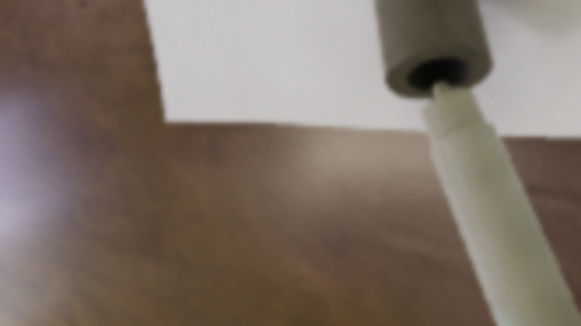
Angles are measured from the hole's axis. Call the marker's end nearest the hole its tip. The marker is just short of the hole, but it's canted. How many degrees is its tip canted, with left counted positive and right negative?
+10.5°
